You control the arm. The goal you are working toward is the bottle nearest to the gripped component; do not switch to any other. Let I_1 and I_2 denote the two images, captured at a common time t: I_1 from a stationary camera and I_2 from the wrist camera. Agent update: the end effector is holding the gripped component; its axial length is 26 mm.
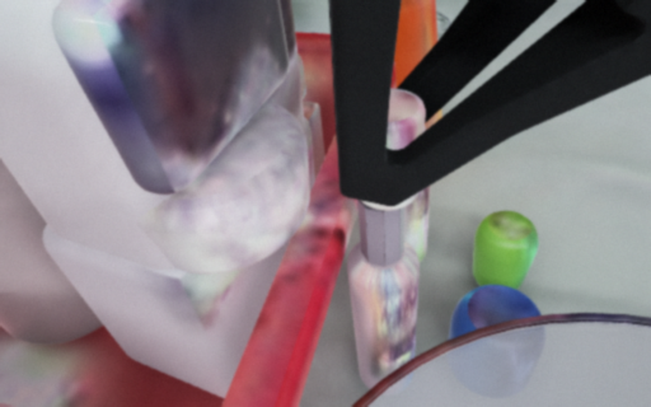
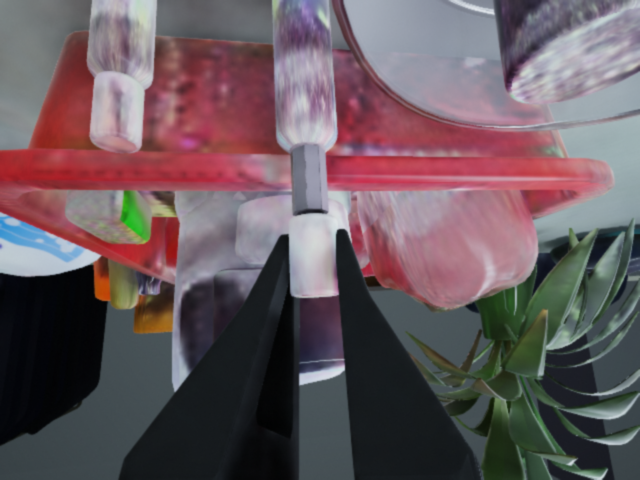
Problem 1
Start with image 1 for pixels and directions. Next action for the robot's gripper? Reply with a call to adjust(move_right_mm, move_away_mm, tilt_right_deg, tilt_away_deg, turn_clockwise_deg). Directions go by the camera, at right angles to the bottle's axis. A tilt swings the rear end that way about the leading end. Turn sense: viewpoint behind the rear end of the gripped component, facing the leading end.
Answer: adjust(-1.6, 0.8, -2, 0, 0)
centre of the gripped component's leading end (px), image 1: (386, 190)
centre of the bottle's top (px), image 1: (380, 195)
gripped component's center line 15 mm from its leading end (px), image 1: (387, 144)
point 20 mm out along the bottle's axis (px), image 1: (378, 134)
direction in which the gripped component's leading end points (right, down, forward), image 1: [0.07, 0.72, 0.69]
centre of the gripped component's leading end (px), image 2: (313, 219)
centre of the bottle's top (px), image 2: (310, 213)
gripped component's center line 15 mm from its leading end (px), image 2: (314, 262)
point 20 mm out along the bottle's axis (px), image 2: (313, 270)
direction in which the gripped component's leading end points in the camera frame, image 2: [-0.04, -0.97, 0.22]
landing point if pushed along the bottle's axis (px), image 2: (312, 212)
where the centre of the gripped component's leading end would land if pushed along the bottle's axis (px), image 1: (386, 197)
